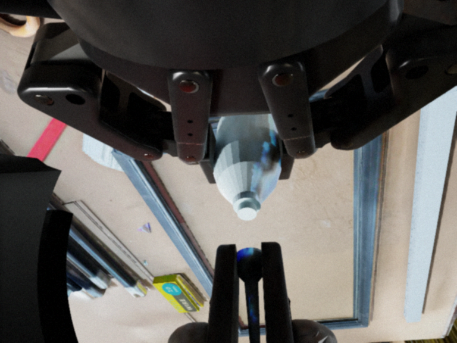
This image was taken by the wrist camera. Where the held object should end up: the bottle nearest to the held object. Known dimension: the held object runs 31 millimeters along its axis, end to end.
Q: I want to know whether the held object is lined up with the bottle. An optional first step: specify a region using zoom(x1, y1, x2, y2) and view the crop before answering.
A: zoom(140, 103, 380, 343)
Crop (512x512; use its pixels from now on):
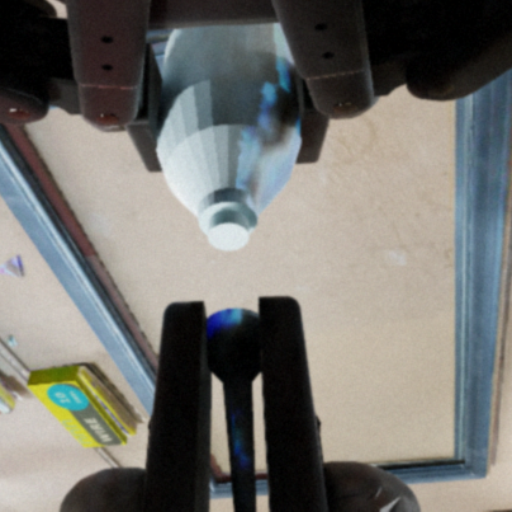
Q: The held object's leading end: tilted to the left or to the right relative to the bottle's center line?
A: Left
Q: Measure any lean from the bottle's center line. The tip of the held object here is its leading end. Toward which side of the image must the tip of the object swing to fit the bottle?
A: Right
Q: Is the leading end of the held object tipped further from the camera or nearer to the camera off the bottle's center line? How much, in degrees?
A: 6° further
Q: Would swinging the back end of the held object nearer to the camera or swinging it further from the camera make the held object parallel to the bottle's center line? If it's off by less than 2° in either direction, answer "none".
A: Further
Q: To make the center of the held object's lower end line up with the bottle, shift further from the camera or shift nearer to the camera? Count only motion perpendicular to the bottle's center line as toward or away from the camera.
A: Further
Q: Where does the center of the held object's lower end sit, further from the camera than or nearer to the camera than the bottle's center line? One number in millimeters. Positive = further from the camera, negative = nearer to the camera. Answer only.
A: -4
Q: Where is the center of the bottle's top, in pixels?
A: (228, 237)
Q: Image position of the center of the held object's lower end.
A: (234, 332)
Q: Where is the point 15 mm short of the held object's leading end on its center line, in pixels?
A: (239, 410)
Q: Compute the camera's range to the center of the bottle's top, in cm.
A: 13.1 cm
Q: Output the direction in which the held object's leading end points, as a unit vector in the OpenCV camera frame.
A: [0.01, -0.56, 0.83]
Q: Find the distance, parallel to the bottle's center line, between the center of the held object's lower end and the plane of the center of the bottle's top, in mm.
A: 26 mm
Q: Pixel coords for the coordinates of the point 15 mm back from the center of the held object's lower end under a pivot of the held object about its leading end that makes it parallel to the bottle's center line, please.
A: (235, 416)
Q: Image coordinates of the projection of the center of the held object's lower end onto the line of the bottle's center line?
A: (229, 344)
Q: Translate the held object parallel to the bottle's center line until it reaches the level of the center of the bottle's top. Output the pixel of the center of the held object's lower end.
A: (232, 225)
